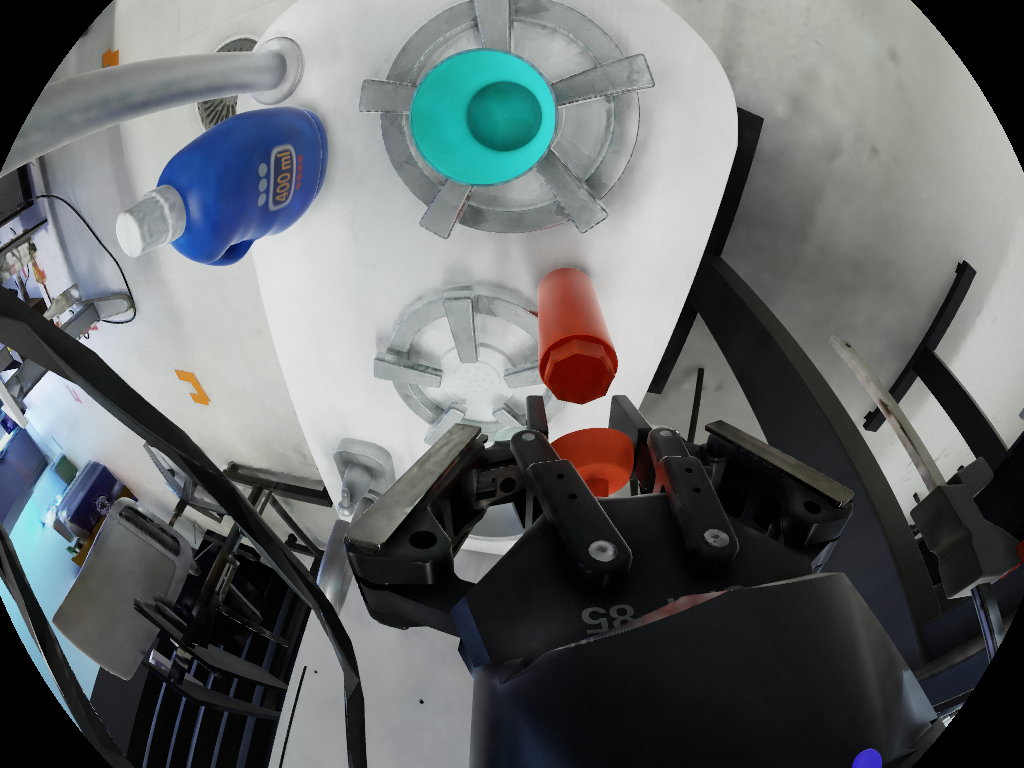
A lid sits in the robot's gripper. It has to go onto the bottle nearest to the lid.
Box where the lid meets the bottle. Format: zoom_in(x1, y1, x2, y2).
zoom_in(480, 280, 730, 530)
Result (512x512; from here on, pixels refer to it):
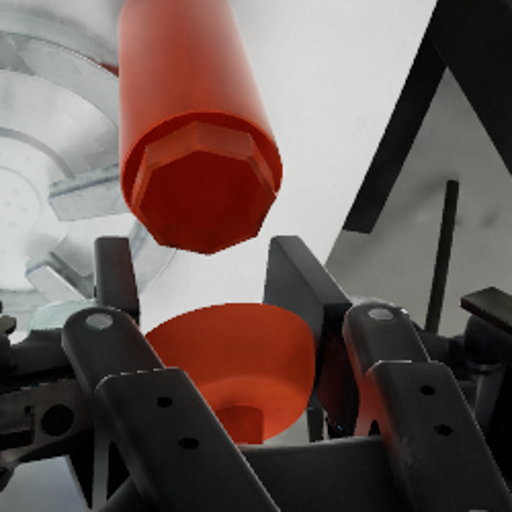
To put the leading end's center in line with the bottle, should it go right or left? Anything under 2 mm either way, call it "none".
none
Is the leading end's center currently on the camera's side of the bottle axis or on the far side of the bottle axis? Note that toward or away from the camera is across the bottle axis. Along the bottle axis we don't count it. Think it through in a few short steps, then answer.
Leading end at (220, 357), bottle at (203, 202)
Gap along the axis ≈ 30.2 mm
Pushed straight on, it lands at (213, 247)
Its miss has a component of 45.5 px away from the camera
Scale that way ≈ 3.62 px/mm
Offset = 45.5 / 3.62 = 12.6 mm
Answer: far side
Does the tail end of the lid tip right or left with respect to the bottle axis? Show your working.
Leading end at (220, 357)
10 mm back along its center line: (227, 404)
If it were straight, that would be at (222, 401)
The difference has a component of 5.0 px right
At about 5.59 px/mm, that's 5.0 / 5.59 = 0.9 mm
Its tail end leans asin(0.9 / 10) = 5° that way, so its leading end points left
Answer: right
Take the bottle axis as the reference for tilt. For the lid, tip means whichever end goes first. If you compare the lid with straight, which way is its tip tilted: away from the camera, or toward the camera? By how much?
Toward the camera, 7 degrees
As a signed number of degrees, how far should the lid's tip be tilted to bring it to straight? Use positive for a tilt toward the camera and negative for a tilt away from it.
-7°
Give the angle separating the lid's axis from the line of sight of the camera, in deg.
59°
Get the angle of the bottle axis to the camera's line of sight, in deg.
40°
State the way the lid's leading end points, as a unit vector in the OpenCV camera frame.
[-0.02, -0.73, 0.68]
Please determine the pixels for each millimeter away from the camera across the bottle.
3.8
